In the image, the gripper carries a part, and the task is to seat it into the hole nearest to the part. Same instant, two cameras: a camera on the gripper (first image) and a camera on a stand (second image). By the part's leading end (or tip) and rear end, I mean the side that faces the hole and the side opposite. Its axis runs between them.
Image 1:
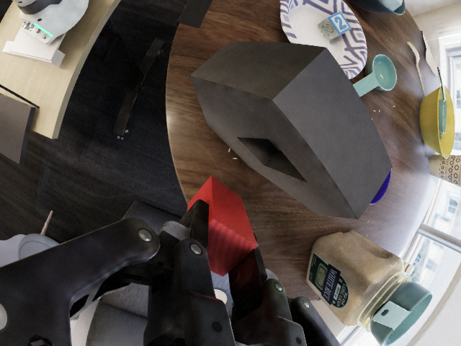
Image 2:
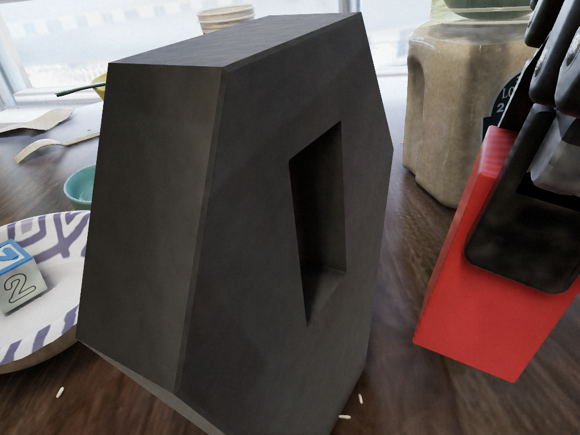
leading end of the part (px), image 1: [231, 205]
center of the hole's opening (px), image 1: [266, 155]
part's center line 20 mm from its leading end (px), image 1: [211, 226]
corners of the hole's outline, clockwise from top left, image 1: [236, 137], [271, 139], [307, 182], [263, 165]
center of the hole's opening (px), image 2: [323, 228]
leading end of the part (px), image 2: [447, 240]
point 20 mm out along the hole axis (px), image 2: [382, 242]
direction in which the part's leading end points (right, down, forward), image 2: [-0.90, -0.31, 0.30]
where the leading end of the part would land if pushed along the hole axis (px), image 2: [328, 213]
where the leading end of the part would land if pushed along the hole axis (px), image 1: [272, 160]
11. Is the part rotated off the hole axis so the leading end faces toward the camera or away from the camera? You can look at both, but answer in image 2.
toward
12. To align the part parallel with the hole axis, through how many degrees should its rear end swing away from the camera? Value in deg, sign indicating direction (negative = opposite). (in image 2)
-11.3
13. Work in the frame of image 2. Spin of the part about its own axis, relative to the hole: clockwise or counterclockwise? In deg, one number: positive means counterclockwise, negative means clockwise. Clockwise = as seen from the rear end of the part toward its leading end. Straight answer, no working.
-0.1
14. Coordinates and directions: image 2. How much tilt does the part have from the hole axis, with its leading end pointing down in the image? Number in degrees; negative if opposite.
-5.3
